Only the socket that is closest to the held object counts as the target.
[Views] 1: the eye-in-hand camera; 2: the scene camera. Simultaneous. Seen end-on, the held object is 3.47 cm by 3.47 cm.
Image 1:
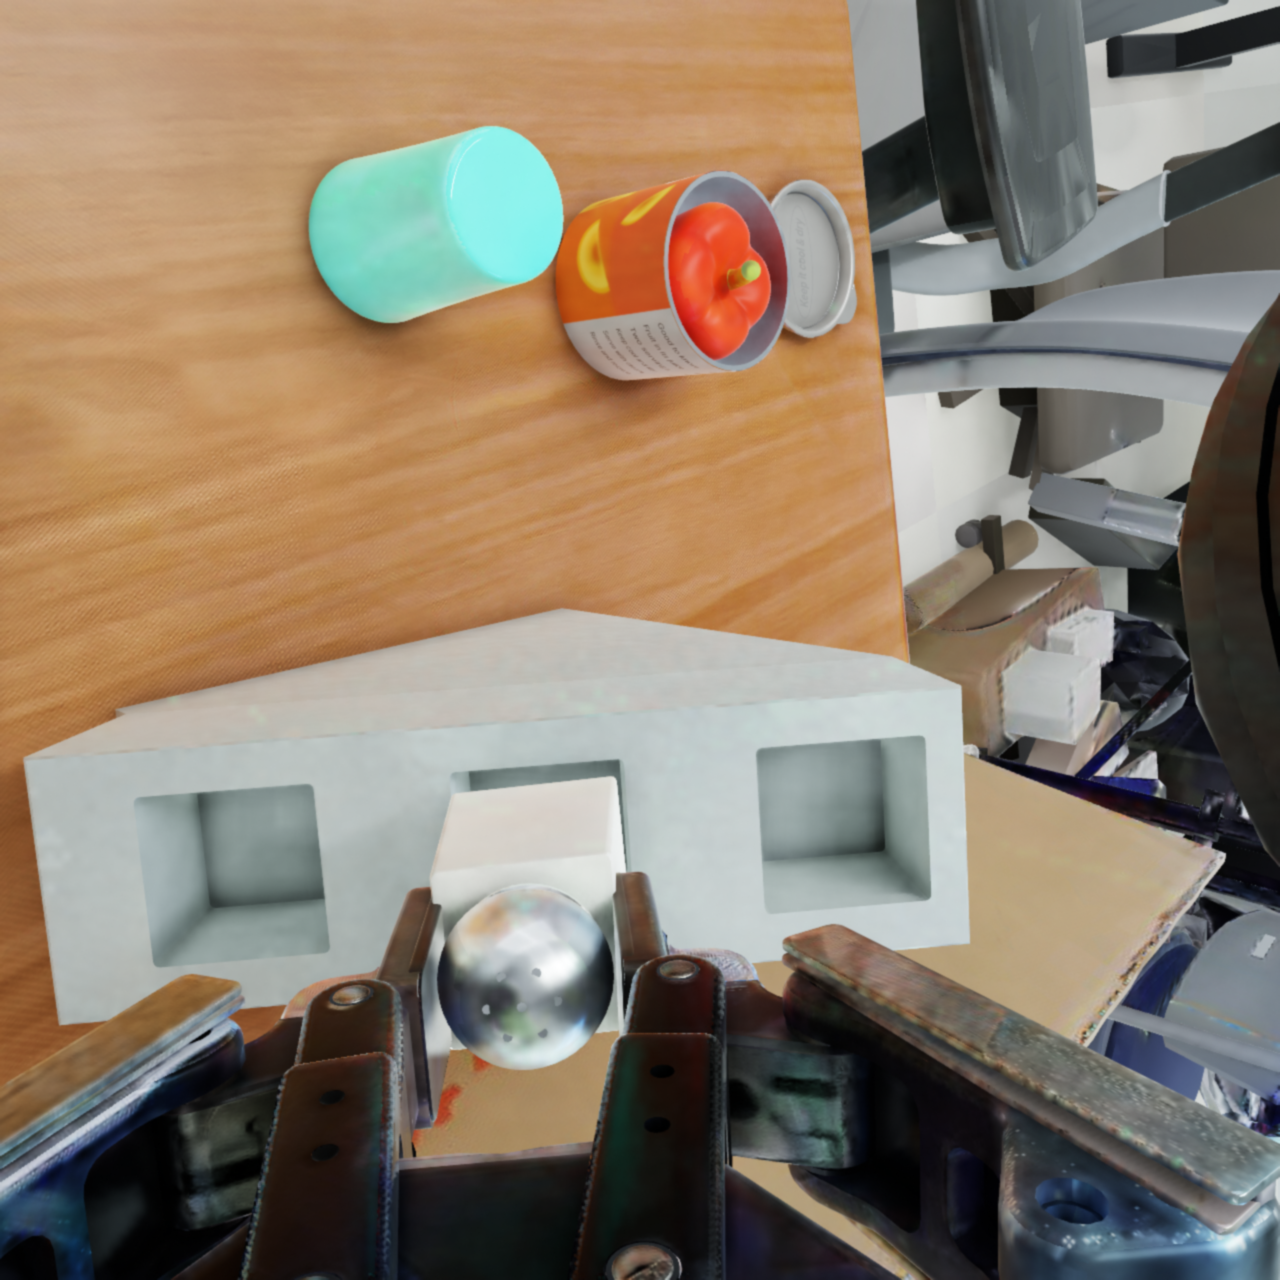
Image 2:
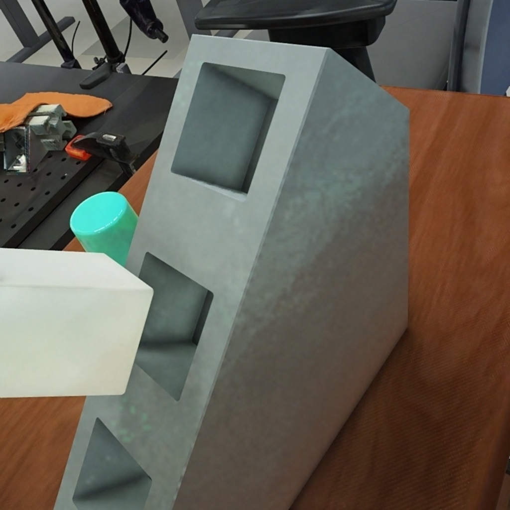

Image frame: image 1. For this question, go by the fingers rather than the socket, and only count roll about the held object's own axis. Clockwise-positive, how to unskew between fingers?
+2°
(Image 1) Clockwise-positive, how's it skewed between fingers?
-2°
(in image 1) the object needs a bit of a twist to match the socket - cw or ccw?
cw
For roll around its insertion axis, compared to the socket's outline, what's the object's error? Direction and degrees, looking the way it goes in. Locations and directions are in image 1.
Counterclockwise 2°
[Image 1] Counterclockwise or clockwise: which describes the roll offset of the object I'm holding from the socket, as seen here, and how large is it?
Counterclockwise, 2°.
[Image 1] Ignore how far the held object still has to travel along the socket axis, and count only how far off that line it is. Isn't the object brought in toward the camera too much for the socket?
Yes
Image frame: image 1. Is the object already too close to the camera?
Yes
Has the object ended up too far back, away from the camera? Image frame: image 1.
No
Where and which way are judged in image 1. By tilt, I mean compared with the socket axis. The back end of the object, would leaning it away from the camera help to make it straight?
Yes
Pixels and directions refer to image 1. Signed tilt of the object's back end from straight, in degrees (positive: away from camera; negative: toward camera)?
-4°
